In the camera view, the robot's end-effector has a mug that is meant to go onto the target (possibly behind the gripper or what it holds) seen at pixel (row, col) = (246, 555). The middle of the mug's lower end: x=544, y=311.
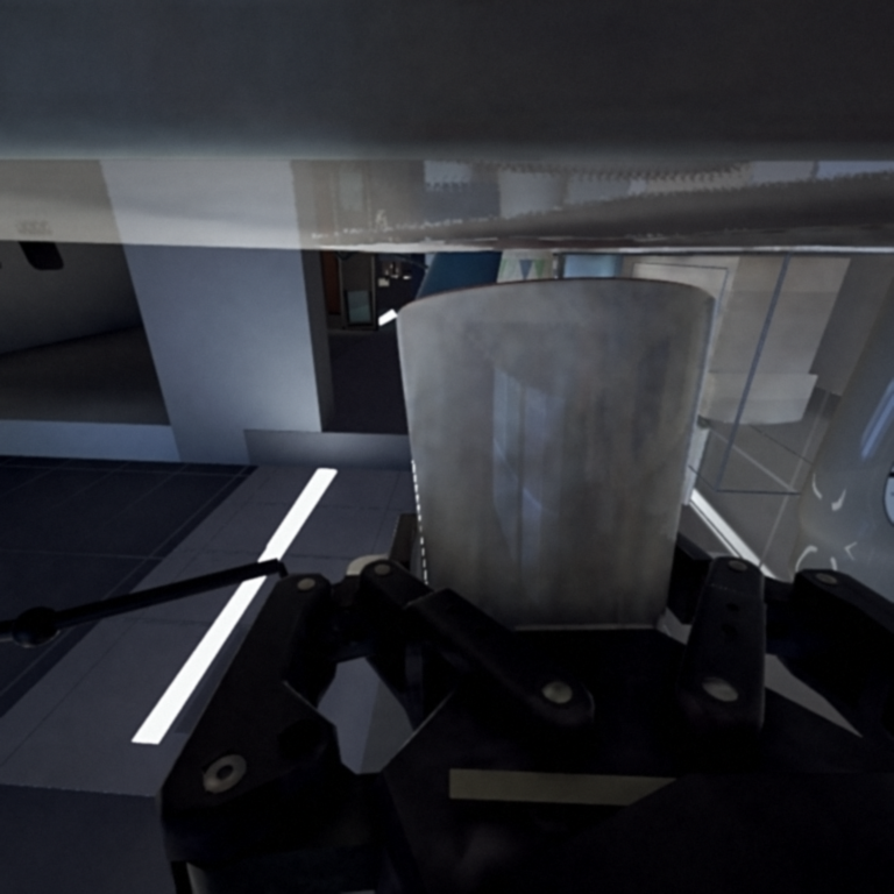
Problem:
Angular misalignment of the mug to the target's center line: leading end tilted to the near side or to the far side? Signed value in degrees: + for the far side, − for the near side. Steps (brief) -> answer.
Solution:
If it were straight, the mug would be seen about 96° from end-on
It's seen about 81° from end-on
Its tail end leans 96 - 81 = 15° to the near side, so its leading end points to the far side
Final answer: 15
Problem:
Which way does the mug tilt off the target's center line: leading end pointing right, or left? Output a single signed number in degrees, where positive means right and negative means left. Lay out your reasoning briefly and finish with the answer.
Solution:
Leading end at x=544, y=311
50 mm back along its center line: x=541, y=475
If it were straight, that would be at x=529, y=461
The difference has a component of 12.9 px right
At about 3.08 px/mm, that's 12.9 / 3.08 = 4.2 mm
Its tail end leans asin(4.2 / 50) = 5° that way, so its leading end points left
Final answer: -5
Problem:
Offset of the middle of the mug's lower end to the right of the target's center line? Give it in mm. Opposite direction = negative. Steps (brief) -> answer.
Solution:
Leading end at x=544, y=311, target at x=555, y=246
Gap along the axis ≈ 17.8 mm
Pushed straight on, it lands at x=550, y=245
Its miss has a component of 4.7 px left
Scale that way ≈ 3.6 px/mm
Offset = 4.7 / 3.6 = 1.3 mm
Final answer: -1.3
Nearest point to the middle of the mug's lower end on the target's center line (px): x=548, y=310
